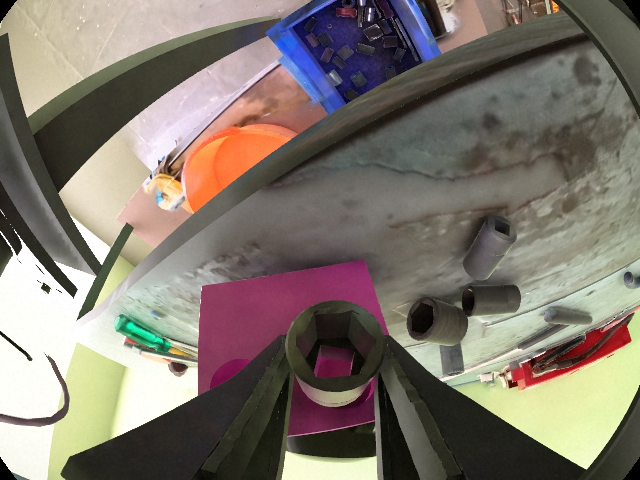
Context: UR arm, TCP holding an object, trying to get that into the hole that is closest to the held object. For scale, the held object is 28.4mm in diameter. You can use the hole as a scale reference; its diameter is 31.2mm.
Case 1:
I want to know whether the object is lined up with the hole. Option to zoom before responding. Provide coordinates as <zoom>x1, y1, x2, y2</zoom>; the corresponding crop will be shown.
<zoom>260, 310, 410, 460</zoom>
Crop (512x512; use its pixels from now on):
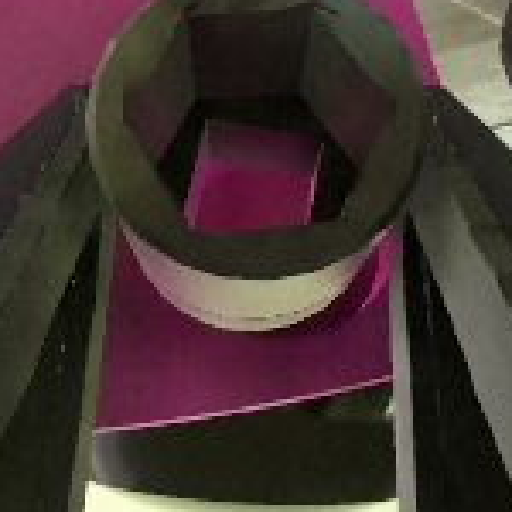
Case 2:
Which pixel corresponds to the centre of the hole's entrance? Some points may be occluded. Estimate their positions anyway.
(283, 224)
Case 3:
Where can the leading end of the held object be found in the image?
(250, 216)
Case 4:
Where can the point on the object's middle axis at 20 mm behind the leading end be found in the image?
(254, 171)
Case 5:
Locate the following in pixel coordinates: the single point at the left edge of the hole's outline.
(163, 226)
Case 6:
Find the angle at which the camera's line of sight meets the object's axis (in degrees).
14 deg
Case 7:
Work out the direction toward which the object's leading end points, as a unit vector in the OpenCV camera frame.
[0.03, 0.67, 0.74]
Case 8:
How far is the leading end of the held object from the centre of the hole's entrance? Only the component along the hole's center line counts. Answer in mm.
Hard to tell from nearly end-on: probably 6 to 20 mm. A side view would settle it.
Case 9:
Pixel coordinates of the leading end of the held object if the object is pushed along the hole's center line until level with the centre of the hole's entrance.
(251, 235)
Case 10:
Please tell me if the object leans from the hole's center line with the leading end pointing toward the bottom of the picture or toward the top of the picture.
down
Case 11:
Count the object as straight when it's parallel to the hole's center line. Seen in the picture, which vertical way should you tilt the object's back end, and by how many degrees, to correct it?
Down, 2°
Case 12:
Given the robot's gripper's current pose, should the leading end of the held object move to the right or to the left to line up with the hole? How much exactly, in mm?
right, 4 mm
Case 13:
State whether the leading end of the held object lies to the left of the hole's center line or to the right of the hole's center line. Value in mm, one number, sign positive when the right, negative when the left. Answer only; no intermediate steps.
-4
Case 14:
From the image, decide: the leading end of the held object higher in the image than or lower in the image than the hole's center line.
lower
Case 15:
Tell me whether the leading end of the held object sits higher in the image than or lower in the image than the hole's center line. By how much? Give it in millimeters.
lower, 1 mm
